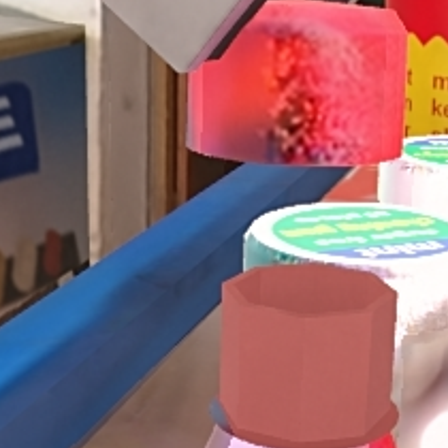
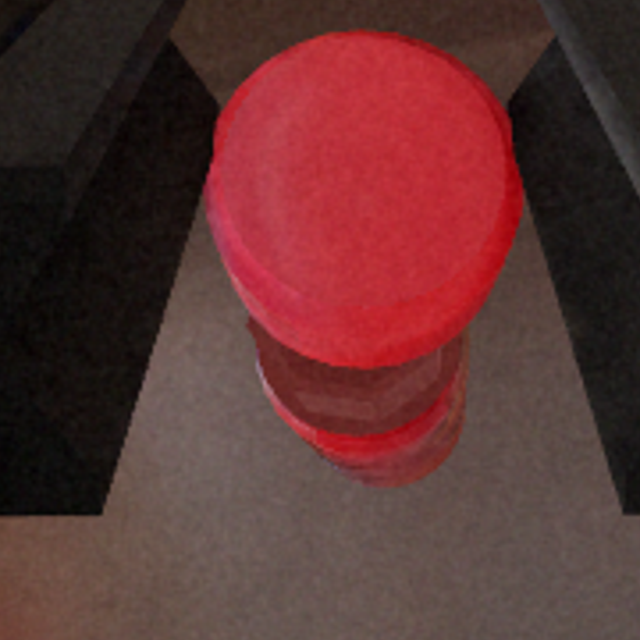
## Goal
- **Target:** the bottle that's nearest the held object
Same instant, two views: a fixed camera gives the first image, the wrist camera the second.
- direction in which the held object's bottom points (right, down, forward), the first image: [-0.02, 0.98, 0.18]
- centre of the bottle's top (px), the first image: (309, 288)
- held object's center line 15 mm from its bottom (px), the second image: (363, 183)
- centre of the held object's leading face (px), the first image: (294, 151)
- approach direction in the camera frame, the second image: [0.07, 0.25, 0.97]

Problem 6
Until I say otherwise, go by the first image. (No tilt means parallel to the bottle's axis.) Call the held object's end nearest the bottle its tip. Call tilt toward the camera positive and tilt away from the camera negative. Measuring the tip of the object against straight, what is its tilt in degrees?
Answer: +4°

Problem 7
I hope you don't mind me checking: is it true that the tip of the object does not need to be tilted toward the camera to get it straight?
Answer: Yes
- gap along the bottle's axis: 17.8 mm
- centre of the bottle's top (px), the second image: (346, 302)

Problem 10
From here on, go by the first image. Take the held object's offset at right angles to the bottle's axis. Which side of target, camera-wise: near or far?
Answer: Far.
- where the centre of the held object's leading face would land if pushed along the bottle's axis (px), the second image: (373, 270)
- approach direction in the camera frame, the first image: [0.01, 0.97, 0.24]

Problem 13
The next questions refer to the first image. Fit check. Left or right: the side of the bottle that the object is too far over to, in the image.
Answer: Left

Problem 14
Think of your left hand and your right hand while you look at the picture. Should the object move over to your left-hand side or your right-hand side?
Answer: It should move over to the right-hand side.
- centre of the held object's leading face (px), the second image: (363, 228)
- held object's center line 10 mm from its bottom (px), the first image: (297, 76)
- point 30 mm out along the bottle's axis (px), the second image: (321, 231)
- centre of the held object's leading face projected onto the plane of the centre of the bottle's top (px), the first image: (290, 278)

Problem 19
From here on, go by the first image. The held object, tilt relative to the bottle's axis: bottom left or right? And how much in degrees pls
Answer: left, 1°

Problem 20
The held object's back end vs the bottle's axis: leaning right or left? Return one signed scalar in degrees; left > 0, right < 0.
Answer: -1

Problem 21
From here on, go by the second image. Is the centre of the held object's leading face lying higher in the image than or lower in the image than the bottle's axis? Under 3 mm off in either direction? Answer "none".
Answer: higher
